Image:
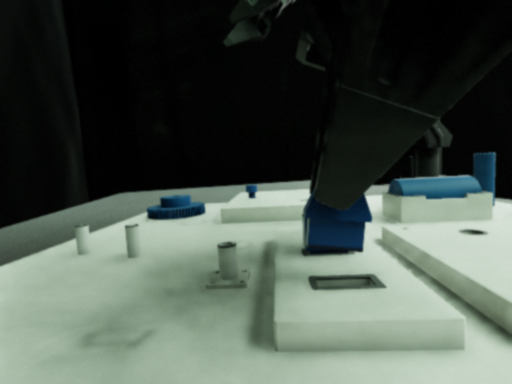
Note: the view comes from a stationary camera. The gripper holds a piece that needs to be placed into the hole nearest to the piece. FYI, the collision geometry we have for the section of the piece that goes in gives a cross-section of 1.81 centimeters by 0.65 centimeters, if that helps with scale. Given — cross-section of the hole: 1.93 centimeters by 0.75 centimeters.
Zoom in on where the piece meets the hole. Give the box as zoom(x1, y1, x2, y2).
zoom(250, 160, 410, 320)
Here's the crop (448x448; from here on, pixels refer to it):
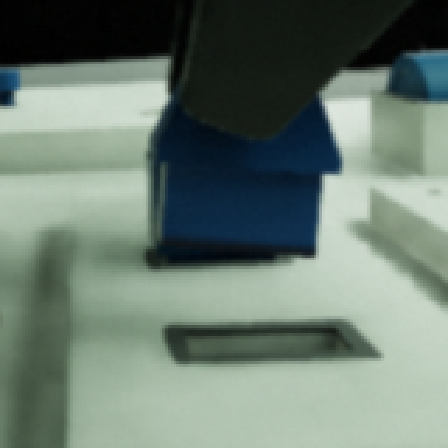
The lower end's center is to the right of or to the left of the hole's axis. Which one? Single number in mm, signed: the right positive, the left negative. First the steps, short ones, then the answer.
Lower end at x=233, y=245, hole at x=264, y=340
Gap along the axis ≈ 12.1 mm
Pushed straight in, it lands at x=236, y=340
Its miss has a component of 28.7 px to the left
Scale that way ≈ 8.41 px/mm
Offset = 28.7 / 8.41 = 3.4 mm
Answer: -3.4
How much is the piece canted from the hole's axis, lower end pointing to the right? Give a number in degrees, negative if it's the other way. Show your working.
Lower end at x=233, y=245
10 mm back along its center line: x=239, y=164
If it were straight, that would be at x=230, y=164
The difference has a component of 9.0 px to the right
At about 8.51 px/mm, that's 9.0 / 8.51 = 1.1 mm
Its upper end leans asin(1.1 / 10) = 6° that way, so its lower end points to the left
Answer: -6
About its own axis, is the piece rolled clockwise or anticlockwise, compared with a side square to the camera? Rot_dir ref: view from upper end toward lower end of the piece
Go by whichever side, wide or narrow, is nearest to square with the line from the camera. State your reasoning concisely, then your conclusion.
Across its lower end, its midline runs from x=158, y=239 to x=308, y=250
Square to the camera, that would run from x=158, y=236 to x=311, y=254
So it's rolled about 11° anticlockwise
Answer: Anticlockwise
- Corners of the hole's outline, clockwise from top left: x=181, y=331, x=335, y=326, x=355, y=351, x=189, y=355
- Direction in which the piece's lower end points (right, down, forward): [-0.05, 0.99, 0.09]
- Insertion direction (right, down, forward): [0.06, 0.99, 0.09]
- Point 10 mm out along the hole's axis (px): x=262, y=261
